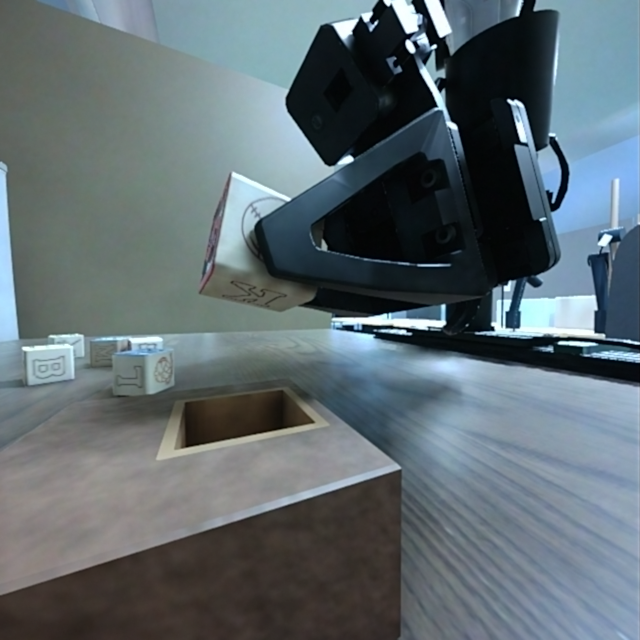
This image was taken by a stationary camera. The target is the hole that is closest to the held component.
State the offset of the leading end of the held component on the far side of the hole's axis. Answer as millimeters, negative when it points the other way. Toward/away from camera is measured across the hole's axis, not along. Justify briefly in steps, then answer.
Lower end at (253, 297), hole at (243, 411)
Gap along the axis ≈ 33.2 mm
Pushed straight in, it lands at (254, 399)
Its miss has a component of 11.0 px away from the camera
Scale that way ≈ 1.13 px/mm
Offset = 11.0 / 1.13 = 9.7 mm
=> 9.7
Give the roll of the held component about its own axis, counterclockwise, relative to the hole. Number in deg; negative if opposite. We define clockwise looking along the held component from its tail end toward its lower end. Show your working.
Across its lower end, its midline runs from (203, 285) to (295, 307)
Matched to the hole, that would run from (202, 286) to (297, 306)
So it's rolled about 7° counterclockwise
=> 7
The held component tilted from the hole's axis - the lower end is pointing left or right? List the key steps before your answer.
Lower end at (253, 297)
30 mm back along its center line: (266, 214)
If it were straight, that would be at (252, 202)
The difference has a component of 15.0 px right
At about 3.1 px/mm, that's 15.0 / 3.1 = 4.8 mm
Its tail end leans asin(4.8 / 30) = 9° that way, so its lower end points left
=> left
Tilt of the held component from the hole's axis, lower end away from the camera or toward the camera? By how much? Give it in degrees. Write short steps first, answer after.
If it were straight, the held component would be seen about 93° from end-on
It's seen about 105° from end-on
Its tail end leans 105 - 93 = 12° away from the camera, so its lower end points toward the camera
=> 12° toward
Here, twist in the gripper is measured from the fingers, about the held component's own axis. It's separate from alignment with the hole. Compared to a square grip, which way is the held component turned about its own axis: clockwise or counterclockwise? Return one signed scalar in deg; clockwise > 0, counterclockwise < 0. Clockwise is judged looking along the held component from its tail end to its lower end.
2
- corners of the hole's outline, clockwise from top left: (184, 402), (282, 389), (316, 423), (173, 450)
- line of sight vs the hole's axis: 70°
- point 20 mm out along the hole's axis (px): (242, 341)
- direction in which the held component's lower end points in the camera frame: [-0.10, 0.97, -0.21]
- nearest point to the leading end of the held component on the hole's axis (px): (241, 295)
